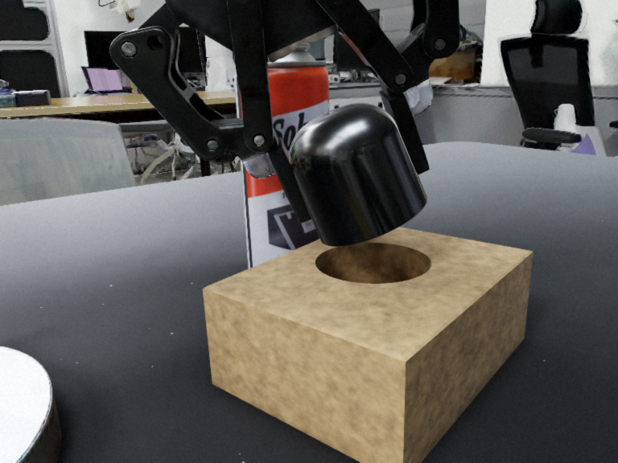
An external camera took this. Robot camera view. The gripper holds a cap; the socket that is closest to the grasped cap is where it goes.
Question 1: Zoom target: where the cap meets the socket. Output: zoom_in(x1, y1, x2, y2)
zoom_in(280, 90, 530, 340)
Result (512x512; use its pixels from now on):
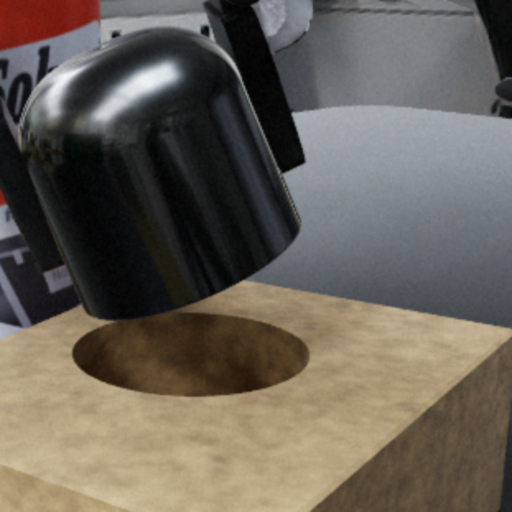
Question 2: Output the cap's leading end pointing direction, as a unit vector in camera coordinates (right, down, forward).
[0.41, 0.87, 0.29]
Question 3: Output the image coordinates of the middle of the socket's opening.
(189, 350)
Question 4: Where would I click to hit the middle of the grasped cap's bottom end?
(189, 262)
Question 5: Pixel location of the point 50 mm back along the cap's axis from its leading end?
(103, 58)
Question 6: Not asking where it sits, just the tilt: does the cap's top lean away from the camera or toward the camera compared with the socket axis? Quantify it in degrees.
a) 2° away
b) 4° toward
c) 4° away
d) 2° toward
b
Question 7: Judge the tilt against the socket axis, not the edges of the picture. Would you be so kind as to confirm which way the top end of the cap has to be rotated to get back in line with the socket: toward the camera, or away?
Away
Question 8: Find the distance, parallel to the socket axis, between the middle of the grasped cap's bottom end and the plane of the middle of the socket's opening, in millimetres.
21.7 mm
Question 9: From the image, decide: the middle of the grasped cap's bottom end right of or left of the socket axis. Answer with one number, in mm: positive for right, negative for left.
0.0
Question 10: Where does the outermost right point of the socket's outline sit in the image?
(309, 351)
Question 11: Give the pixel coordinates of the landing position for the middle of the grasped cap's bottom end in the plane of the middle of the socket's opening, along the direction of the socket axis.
(189, 351)
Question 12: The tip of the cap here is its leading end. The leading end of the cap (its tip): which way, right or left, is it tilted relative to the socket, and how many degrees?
Right, 22°
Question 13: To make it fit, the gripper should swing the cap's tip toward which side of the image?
Left
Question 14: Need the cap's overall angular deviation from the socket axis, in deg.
22°
